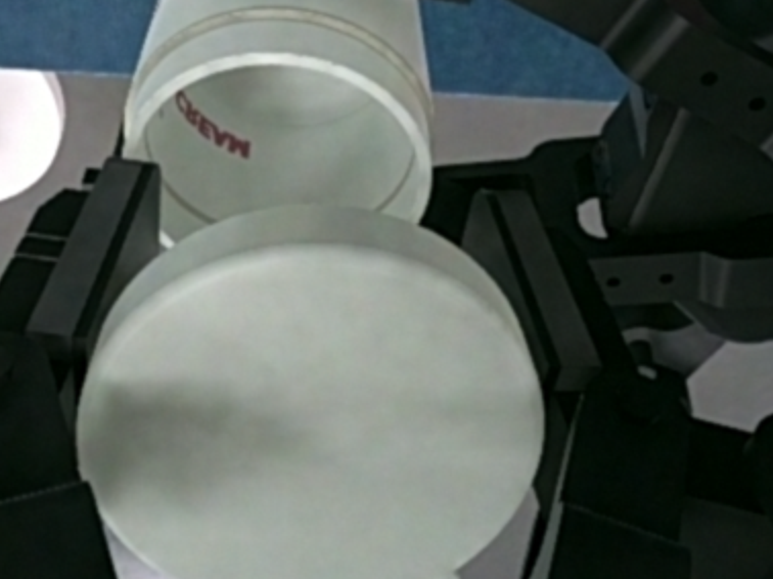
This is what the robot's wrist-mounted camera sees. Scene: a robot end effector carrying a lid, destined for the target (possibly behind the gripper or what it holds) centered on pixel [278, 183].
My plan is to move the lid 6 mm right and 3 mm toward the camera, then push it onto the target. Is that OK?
No. That move goes the wrong way. Tilt the lid's rear end 15 deg away from the camera, pivoting on its leading end. Shift the lid 6 mm left and 3 mm toward the camera. Then slide it straight on.
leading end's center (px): (313, 395)
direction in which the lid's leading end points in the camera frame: [-0.07, -0.46, 0.89]
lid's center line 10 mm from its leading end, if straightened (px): (310, 466)
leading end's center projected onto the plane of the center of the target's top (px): (320, 198)
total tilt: 15 deg
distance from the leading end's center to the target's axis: 7 mm
